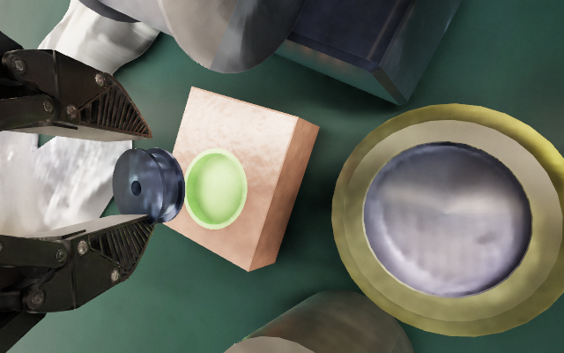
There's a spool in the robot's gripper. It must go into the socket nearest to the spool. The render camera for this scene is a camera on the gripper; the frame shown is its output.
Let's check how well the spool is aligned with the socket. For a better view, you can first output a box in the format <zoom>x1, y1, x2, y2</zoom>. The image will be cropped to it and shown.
<zoom>80, 80, 270, 270</zoom>
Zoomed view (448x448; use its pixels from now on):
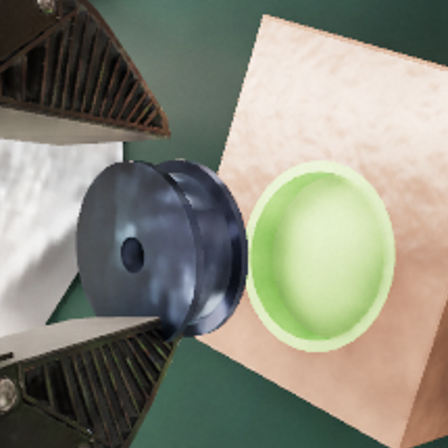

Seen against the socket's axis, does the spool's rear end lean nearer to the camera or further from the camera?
further

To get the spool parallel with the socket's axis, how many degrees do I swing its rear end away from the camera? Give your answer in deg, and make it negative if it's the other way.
-4

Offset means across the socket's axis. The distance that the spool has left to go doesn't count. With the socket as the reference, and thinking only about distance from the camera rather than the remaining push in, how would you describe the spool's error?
Further from the camera than the target

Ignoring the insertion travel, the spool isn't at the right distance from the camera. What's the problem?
It's too far from the camera.

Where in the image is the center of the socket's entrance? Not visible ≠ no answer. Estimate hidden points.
x=314, y=255

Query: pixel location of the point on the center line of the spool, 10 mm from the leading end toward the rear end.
x=149, y=252

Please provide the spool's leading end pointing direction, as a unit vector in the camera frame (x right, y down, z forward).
[0.53, -0.08, 0.85]

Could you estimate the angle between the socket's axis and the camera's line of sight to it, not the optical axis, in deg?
39°

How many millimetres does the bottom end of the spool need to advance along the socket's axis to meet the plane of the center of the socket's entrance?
31.1 mm

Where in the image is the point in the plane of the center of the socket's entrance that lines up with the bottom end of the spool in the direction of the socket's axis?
x=277, y=251

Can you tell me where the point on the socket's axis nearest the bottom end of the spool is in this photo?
x=226, y=252
